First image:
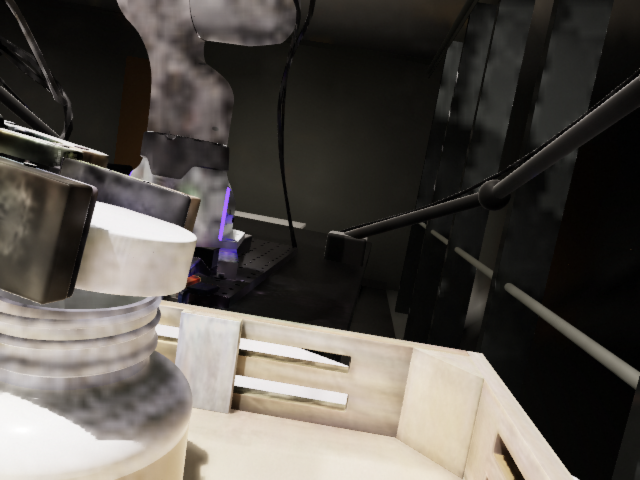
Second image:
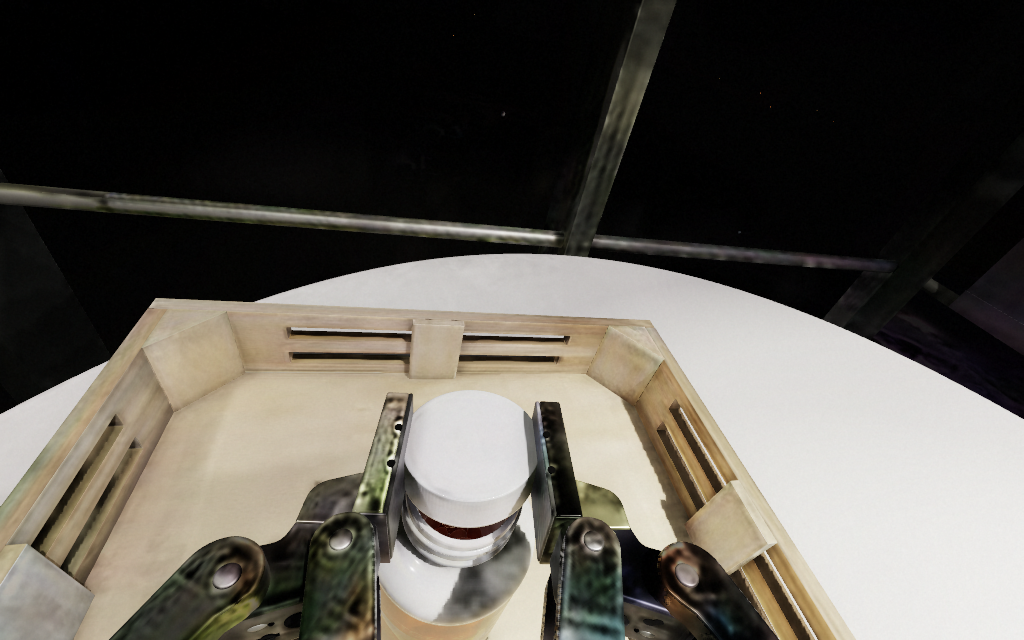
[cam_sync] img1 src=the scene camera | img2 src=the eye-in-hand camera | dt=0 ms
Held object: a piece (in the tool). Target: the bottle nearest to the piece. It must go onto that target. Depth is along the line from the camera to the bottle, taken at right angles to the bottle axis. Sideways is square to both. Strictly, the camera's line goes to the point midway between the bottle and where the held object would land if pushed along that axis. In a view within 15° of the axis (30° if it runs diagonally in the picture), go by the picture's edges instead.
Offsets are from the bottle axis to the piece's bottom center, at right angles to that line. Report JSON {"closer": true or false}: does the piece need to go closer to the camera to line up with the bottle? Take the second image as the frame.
{"closer": true}
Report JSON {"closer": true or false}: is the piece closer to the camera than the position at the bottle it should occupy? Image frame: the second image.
{"closer": false}
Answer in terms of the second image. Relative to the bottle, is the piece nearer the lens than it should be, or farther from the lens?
Farther
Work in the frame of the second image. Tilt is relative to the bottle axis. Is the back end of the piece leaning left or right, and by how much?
Left, 6°
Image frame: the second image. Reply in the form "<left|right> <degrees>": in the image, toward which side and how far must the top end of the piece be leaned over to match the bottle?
right 6
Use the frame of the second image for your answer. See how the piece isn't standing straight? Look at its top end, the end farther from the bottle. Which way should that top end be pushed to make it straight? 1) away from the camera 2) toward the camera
2
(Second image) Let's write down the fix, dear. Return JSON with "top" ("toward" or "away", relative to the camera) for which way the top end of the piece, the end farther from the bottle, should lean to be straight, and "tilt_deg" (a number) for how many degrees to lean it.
{"top": "toward", "tilt_deg": 6}
